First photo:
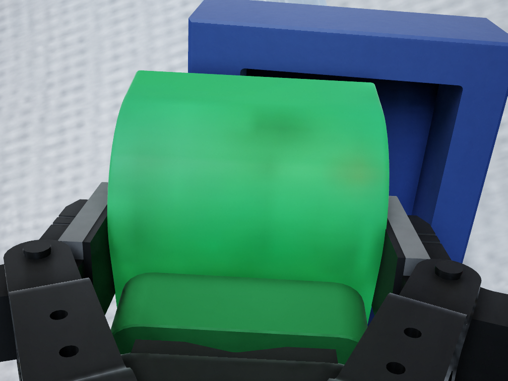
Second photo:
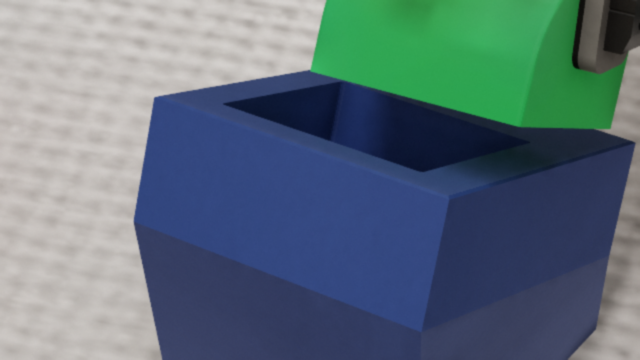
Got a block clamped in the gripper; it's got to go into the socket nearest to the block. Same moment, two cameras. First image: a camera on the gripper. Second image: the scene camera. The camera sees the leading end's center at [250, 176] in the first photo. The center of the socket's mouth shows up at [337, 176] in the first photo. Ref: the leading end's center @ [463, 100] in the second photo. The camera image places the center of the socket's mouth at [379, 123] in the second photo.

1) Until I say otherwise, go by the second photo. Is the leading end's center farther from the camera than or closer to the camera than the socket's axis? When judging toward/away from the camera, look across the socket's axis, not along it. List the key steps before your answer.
The second photo: leading end at [463, 100], socket at [379, 123]
The first photo: leading end at [250, 176], socket at [337, 176]
Let g be the gap along the axis, d the offset away from the second photo's camera, and s the offset to the right in the second photo
s ≈ 21.2 mm
In the second photo it looks 10.4 mm out along the axis: 0.97 g + 0.24 d = 10.4
In the first photo it looks -3.1 mm out along the axis: 0.44 g + 0.87 d + 0.21 s = -3.1
Solving: g = 14.7 mm, d = -16.1 mm
Answer: closer

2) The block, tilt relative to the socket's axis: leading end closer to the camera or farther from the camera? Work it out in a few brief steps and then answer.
If it were straight, the block would be seen about 77° from end-on
It's seen about 85° from end-on
Its back end leans 85 - 77 = 8° farther from the camera, so its leading end points closer to the camera
Answer: closer

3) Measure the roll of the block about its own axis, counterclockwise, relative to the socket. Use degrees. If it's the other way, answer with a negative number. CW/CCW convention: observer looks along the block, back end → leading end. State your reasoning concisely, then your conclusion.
Across its leading end, its midline runs from [364, 74] to [568, 128]
Matched to the socket, that would run from [365, 74] to [567, 128]
So it's rolled about 1° counterclockwise
Answer: 1

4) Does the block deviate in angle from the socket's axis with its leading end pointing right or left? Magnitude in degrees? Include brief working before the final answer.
Leading end at [463, 100]
20 mm back along its center line: [480, 27]
If it were straight, that would be at [478, 28]
The difference has a component of 1.4 px right
At about 3.77 px/mm, that's 1.4 / 3.77 = 0.4 mm
Its back end leans asin(0.4 / 20) = 1° that way, so its leading end points left
Answer: left, 1°
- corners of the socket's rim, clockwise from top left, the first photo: [240, 68], [463, 85], [420, 270], [231, 252]
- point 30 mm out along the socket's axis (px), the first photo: [343, 225]
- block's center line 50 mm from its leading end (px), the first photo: [242, 303]
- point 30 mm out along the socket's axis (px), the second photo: [400, 18]
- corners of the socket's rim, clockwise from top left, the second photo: [220, 103], [342, 81], [531, 142], [421, 172]
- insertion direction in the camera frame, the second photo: [-0.18, 0.95, 0.27]
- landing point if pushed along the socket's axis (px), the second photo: [452, 152]
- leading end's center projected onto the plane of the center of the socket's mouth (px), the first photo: [254, 155]
